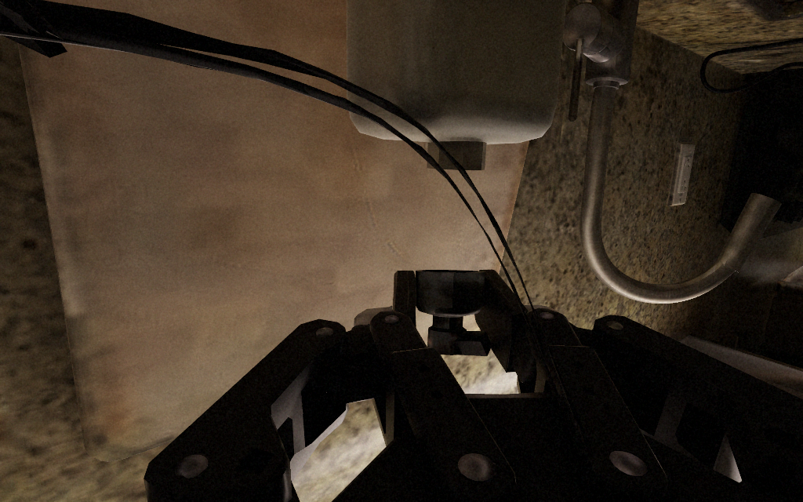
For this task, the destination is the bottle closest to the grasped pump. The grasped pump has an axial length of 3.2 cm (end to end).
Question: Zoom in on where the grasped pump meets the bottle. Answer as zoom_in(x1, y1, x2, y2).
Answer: zoom_in(250, 110, 580, 440)
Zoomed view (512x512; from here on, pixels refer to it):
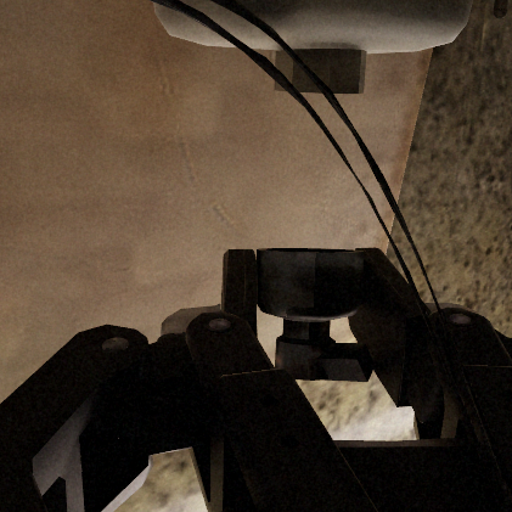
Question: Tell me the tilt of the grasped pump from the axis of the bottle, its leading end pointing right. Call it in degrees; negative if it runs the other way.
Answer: -1
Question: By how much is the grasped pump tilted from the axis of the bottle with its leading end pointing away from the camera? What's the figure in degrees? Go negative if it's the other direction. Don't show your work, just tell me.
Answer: 11
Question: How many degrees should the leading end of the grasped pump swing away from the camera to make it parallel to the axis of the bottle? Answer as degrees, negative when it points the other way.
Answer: -11
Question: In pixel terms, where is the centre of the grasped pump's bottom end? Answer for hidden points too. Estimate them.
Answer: (309, 247)
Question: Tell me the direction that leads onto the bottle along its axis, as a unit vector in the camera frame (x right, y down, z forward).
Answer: [0.03, -0.97, -0.22]
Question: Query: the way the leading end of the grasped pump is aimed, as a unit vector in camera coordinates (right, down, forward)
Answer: [0.04, -1.00, -0.03]
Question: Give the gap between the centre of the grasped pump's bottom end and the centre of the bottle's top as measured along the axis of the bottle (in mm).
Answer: 37.0 mm
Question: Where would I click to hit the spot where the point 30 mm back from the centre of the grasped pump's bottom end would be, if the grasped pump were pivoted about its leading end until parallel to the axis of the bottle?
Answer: (303, 364)
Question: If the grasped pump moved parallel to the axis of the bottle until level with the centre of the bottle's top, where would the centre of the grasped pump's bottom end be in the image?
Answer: (318, 91)
